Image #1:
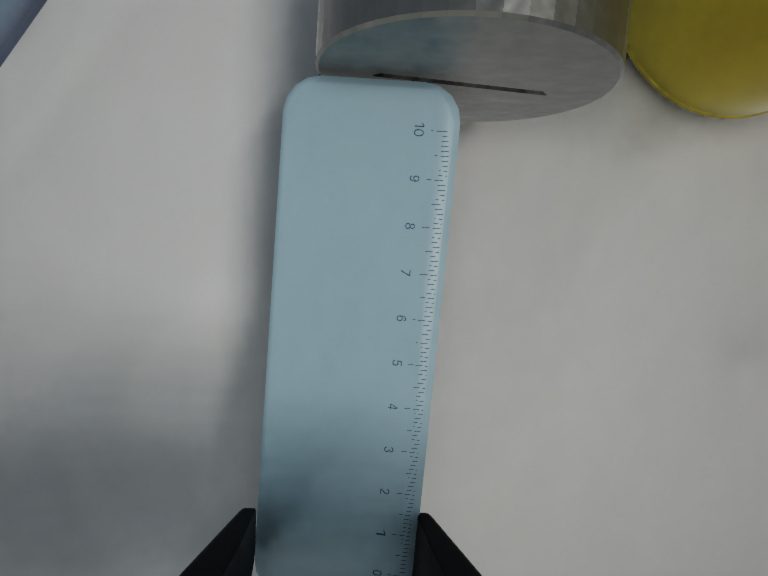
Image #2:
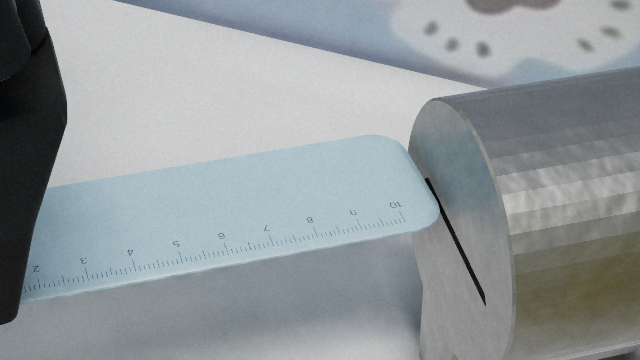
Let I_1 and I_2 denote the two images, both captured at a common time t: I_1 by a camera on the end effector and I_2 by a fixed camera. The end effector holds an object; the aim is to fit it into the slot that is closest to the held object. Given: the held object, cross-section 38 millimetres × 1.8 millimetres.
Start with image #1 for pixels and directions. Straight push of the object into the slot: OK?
Not yet. Twist the object 10° clockwise, as seen from its back end. Move the object 18.9 mm right and 3.9 mm away from the camera. Then slide it straight in.

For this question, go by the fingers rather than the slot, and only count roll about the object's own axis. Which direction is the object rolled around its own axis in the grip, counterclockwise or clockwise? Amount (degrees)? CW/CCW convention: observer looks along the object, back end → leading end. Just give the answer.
counterclockwise, 10°
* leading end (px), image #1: [373, 78]
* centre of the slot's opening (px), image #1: [462, 84]
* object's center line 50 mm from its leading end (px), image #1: [353, 312]
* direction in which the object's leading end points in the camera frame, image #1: [0.09, -0.99, -0.11]
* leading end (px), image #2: [421, 173]
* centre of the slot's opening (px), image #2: [454, 237]
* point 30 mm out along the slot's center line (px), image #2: [326, 260]
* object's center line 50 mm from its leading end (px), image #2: [210, 210]
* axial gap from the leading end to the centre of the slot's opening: 1.2 mm
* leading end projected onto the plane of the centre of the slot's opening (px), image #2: [426, 172]
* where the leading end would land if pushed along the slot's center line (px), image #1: [373, 72]

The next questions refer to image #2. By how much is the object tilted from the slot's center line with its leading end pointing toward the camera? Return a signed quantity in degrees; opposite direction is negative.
1

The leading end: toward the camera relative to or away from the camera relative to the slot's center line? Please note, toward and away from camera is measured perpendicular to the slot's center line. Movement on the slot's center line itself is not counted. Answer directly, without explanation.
away

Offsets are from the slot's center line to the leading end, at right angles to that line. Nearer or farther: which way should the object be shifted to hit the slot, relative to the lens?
Nearer
